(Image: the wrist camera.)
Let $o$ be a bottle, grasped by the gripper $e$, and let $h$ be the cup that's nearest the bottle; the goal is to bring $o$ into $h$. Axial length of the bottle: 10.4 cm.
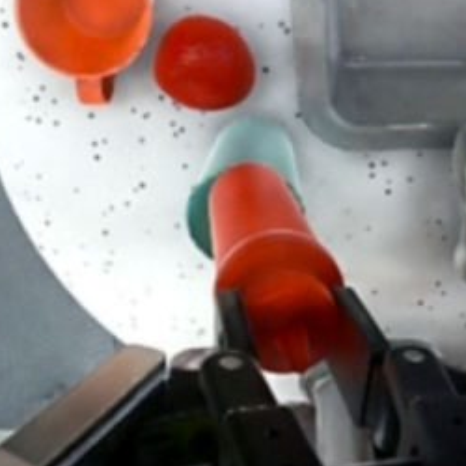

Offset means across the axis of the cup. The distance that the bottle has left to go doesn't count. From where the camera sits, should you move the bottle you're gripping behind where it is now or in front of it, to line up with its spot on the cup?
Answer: Behind
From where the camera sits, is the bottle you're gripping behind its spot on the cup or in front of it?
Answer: In front
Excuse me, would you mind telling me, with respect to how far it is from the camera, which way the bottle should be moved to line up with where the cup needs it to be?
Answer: Farther from the camera
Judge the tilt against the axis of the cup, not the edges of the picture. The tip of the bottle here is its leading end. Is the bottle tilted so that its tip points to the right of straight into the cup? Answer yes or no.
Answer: no
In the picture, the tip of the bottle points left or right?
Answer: left
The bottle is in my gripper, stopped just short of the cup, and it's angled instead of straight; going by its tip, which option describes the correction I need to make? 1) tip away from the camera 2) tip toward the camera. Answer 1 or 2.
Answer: 2
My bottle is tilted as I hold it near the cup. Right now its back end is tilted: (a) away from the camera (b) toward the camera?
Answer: b
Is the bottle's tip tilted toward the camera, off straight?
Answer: No.
